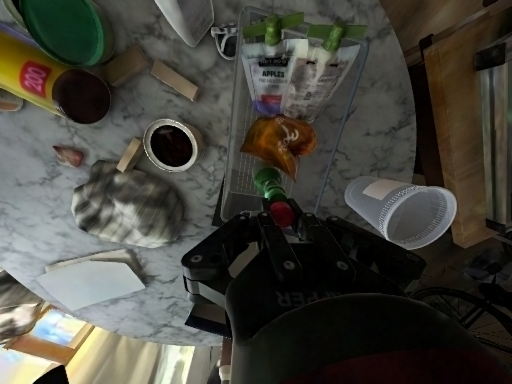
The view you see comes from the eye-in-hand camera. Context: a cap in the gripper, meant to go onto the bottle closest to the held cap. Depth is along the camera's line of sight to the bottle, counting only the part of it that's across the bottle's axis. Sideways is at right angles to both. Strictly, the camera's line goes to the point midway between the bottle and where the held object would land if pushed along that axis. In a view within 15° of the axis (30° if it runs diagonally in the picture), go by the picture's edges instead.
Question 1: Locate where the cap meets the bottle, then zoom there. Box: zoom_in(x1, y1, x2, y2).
zoom_in(210, 170, 310, 270)
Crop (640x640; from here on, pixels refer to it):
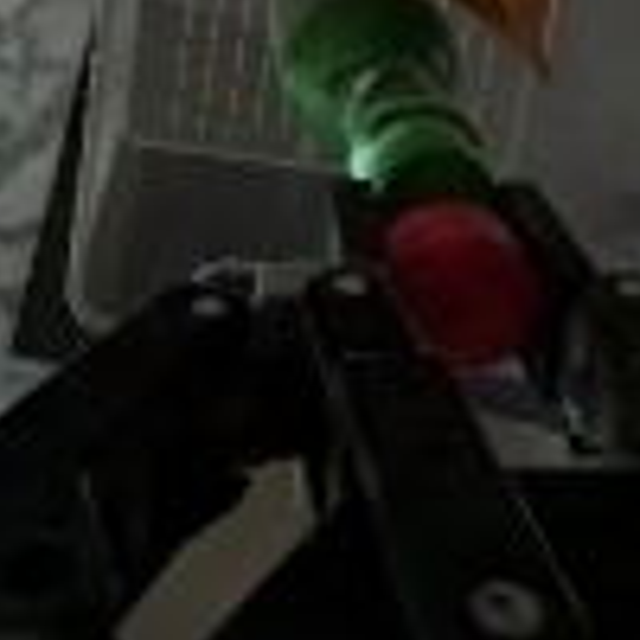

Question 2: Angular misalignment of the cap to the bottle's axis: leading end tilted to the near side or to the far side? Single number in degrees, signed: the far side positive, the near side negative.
0

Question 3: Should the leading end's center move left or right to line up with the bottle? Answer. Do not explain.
right

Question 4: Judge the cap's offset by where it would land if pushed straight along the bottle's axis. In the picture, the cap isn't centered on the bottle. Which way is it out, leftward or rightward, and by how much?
Leftward, 4 mm

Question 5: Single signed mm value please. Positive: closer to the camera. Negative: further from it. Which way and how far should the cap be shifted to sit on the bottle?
3

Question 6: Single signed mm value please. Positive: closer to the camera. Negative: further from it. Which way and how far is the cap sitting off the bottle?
-3
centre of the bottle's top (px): (437, 203)
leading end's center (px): (443, 270)
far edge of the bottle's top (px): (460, 251)
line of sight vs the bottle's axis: 26 degrees
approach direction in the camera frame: [-0.06, -0.33, 0.94]
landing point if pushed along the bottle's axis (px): (423, 226)
